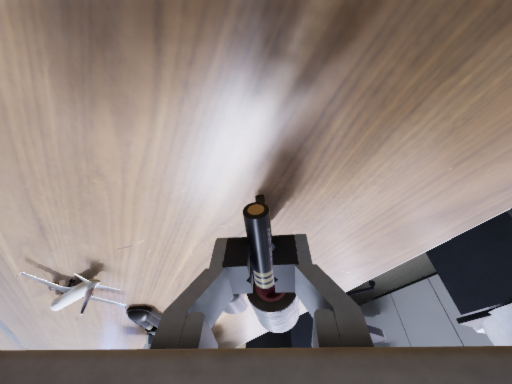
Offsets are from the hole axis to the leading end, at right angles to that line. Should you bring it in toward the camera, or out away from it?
Out away from it
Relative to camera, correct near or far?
Far
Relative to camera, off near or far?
Near
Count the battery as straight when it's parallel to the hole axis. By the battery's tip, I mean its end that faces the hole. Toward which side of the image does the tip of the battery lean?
Left
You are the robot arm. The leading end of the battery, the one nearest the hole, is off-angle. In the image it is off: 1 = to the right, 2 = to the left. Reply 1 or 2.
2
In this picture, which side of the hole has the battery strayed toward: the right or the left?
It has strayed toward the left.
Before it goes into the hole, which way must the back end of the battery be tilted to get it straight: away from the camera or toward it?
The back end must be tilted 10° toward the camera.
